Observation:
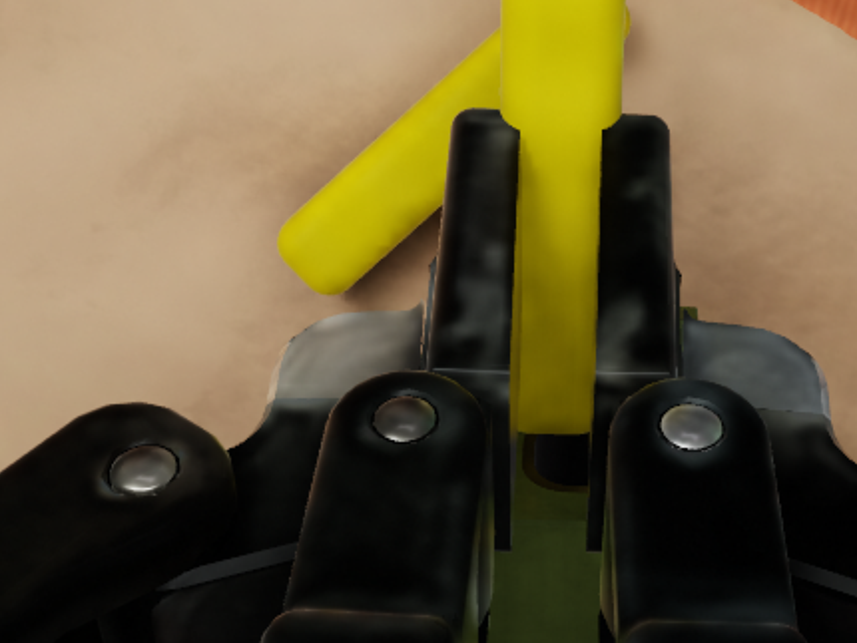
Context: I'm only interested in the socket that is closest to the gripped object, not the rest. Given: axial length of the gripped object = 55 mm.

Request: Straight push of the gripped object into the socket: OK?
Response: Not yet. Swing the gripped object's back end 10° toward the viewer, pivoting on its leading end. Shift the gripped object 4.3 mm to the right and 4.1 mm toward the viewer. Then guide it straight in.
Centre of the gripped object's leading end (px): [553, 426]
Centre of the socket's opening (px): [595, 453]
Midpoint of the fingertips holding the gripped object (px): [559, 195]
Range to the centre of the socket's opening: 17.3 cm
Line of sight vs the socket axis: 56°
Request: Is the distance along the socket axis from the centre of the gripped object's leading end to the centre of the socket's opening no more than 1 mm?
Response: Yes
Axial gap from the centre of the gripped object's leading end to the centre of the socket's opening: 0.4 mm
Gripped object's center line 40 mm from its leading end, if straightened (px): [561, 51]
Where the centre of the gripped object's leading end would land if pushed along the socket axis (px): [553, 429]
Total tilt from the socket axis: 10°
